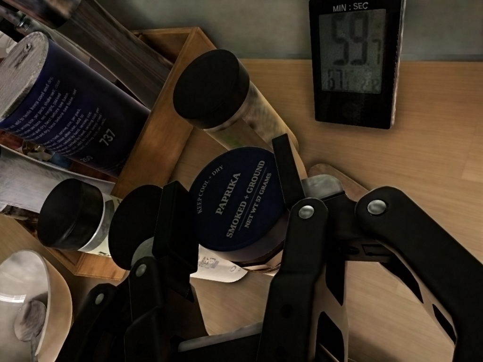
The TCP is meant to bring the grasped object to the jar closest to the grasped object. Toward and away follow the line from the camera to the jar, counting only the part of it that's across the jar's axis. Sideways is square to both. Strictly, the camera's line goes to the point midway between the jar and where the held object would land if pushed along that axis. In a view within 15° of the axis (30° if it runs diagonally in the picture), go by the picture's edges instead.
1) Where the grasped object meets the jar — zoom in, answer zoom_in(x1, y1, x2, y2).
zoom_in(130, 100, 350, 320)
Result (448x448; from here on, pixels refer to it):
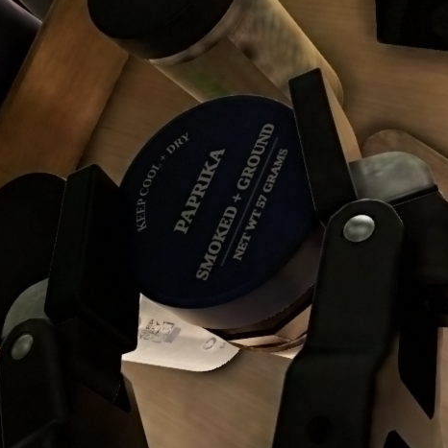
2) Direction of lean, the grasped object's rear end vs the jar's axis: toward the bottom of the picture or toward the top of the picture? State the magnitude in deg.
9 degrees up
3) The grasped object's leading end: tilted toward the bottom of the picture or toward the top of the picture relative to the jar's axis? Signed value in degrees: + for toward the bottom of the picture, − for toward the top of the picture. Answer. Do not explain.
9
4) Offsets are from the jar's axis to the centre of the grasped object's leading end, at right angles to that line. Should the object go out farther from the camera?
No
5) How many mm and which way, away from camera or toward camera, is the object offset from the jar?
1.5 mm away from the camera.
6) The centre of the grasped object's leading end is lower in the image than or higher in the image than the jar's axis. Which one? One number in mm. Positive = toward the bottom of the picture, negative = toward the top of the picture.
-3.7
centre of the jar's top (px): (245, 242)
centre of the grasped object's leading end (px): (236, 218)
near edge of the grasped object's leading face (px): (327, 266)
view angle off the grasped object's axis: 37 degrees
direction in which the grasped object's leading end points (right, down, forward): [0.44, 0.48, 0.76]
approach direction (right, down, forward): [0.49, 0.34, 0.80]
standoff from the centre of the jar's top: 5.8 mm
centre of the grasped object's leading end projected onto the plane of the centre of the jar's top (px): (248, 225)
